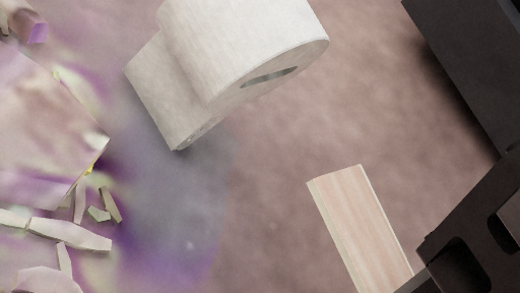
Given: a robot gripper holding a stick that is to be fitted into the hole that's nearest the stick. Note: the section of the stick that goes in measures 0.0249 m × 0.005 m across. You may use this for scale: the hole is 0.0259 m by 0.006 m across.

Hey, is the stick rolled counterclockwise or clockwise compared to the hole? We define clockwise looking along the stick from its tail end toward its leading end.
clockwise
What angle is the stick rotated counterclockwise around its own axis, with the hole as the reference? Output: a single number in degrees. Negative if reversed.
-2
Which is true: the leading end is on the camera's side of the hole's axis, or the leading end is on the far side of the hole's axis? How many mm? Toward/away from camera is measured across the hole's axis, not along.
camera's side, 4.0 mm
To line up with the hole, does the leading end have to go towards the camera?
no
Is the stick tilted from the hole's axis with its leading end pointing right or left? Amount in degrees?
right, 5 degrees
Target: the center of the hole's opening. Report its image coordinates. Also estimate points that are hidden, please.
x=269, y=76
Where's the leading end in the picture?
x=334, y=173
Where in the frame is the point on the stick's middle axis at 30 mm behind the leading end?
x=378, y=265
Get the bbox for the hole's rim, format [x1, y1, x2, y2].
[238, 66, 298, 88]
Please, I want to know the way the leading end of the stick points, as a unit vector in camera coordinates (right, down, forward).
[-0.42, -0.89, 0.16]
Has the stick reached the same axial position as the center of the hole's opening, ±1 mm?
no
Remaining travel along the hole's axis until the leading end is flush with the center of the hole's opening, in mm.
35.6 mm
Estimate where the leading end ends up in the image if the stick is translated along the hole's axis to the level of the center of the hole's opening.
x=274, y=70
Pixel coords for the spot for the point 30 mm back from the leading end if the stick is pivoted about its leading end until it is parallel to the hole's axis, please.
x=385, y=261
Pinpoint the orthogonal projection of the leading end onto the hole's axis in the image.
x=328, y=178
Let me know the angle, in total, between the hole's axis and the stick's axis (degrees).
5 degrees
